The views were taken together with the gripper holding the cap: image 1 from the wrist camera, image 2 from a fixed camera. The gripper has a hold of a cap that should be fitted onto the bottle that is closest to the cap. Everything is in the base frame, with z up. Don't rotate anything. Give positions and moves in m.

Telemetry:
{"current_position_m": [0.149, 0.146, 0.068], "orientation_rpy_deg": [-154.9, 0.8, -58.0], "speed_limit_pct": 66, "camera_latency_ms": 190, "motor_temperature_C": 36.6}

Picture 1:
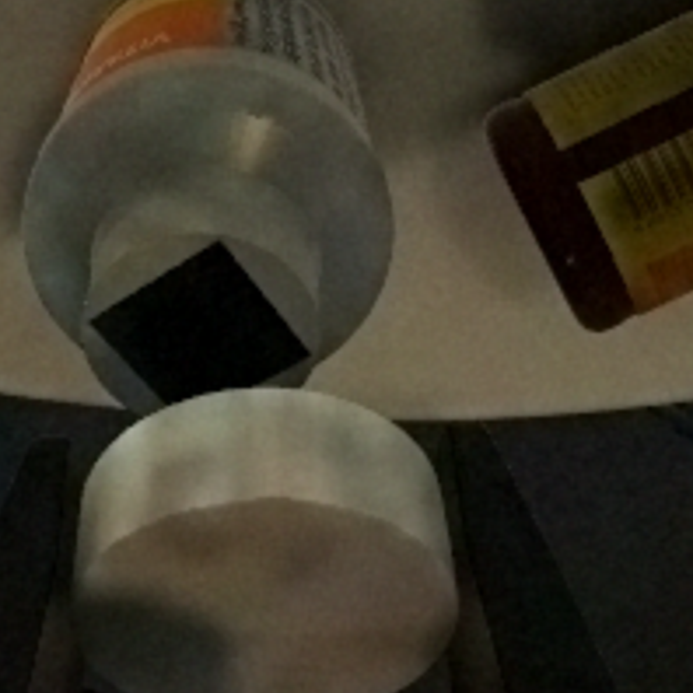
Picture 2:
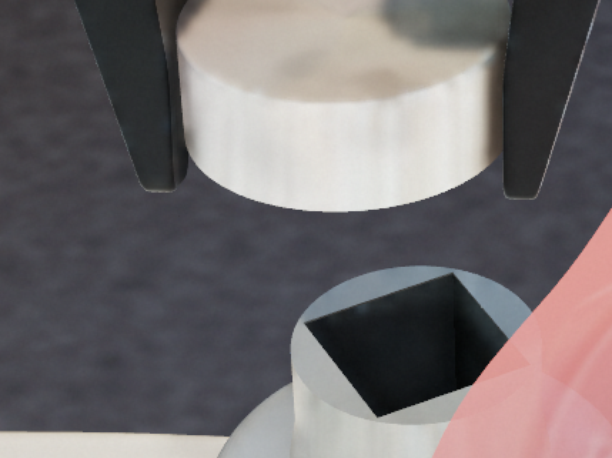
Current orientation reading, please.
[-154.9, 0.8, -58.0]
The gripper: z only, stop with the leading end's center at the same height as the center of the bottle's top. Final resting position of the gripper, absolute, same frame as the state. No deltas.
[0.149, 0.146, 0.038]
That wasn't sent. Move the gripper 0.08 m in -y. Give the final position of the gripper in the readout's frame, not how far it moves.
[0.149, 0.066, 0.068]
